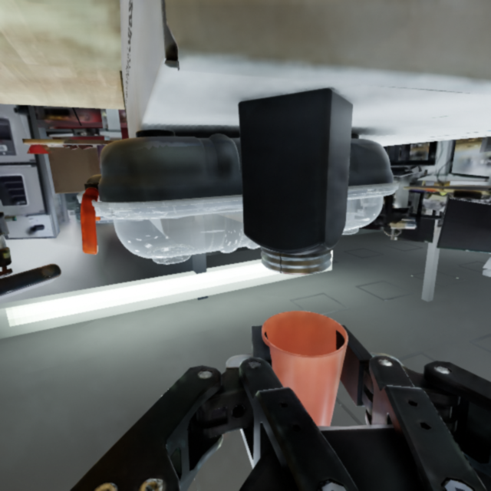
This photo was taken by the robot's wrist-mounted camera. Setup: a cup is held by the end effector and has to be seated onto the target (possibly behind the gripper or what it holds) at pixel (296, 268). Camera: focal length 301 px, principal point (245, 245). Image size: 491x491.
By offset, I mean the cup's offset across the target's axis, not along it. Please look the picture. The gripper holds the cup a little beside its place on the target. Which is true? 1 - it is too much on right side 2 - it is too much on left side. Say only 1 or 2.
1

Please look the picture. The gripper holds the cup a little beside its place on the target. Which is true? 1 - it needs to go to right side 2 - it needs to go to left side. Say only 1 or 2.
2
